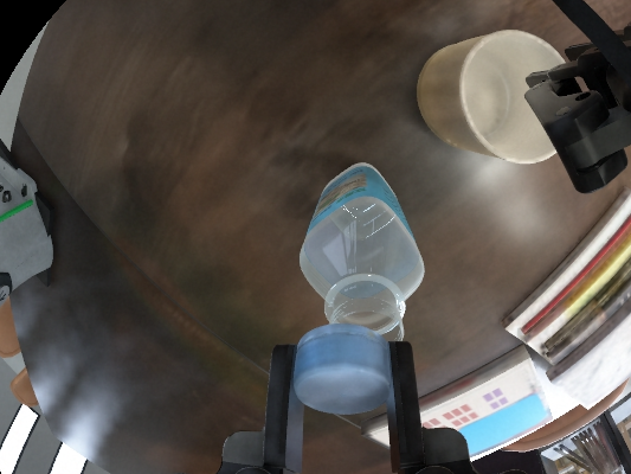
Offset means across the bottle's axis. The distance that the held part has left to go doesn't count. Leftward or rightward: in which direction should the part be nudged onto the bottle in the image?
Rightward
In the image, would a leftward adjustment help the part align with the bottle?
No
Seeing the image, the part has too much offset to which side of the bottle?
The left
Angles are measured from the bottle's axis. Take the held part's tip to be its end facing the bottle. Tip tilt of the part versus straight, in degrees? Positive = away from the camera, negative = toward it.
-5°
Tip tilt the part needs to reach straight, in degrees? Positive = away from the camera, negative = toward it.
+5°
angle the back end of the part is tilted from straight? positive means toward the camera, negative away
-5°
